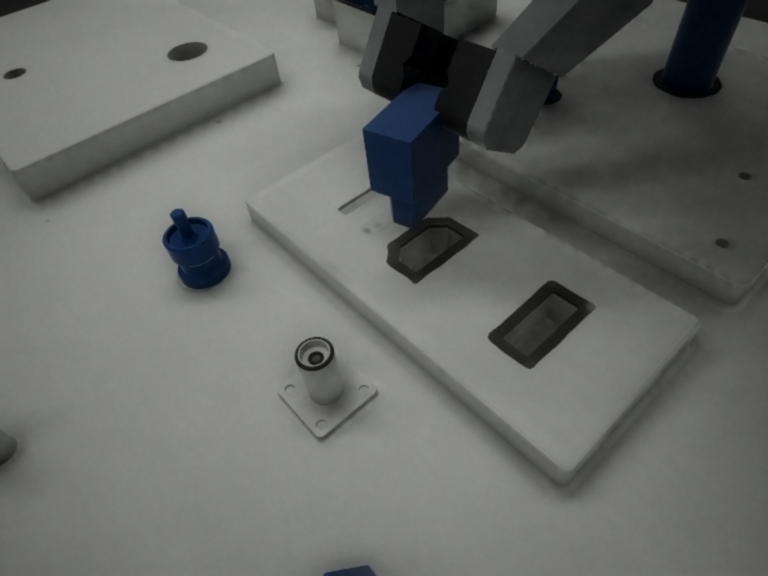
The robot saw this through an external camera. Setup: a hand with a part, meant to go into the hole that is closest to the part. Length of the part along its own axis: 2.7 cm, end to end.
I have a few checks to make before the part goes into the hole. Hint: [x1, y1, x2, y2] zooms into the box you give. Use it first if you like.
[280, 60, 550, 330]
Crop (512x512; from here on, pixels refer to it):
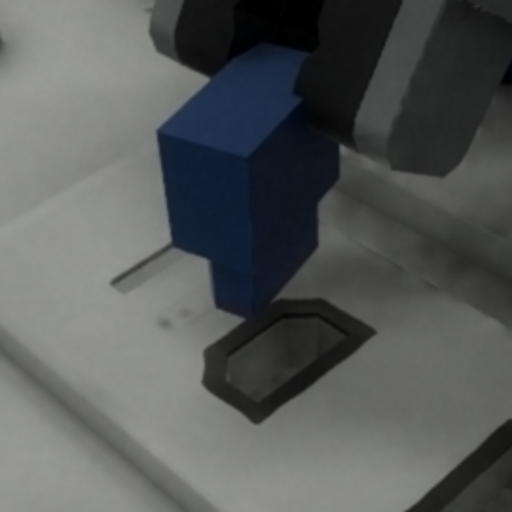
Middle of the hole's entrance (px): (279, 350)
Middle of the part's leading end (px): (261, 274)
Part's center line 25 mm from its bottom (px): (251, 108)
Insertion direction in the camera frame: [0.08, 0.64, 0.76]
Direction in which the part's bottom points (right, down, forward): [0.10, 0.64, 0.76]

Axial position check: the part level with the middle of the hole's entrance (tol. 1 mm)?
No
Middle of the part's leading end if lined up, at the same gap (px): (278, 291)
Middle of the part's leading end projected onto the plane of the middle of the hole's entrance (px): (264, 333)

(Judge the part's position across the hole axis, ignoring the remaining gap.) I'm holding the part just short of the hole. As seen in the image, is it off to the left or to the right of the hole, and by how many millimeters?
To the left, 2.1 mm

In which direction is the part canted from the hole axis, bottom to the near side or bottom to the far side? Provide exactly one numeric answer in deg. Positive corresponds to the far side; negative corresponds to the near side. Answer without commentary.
-0.1

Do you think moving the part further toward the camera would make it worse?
No

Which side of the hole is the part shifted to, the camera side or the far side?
The far side, 3.5 mm.
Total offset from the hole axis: 4.1 mm
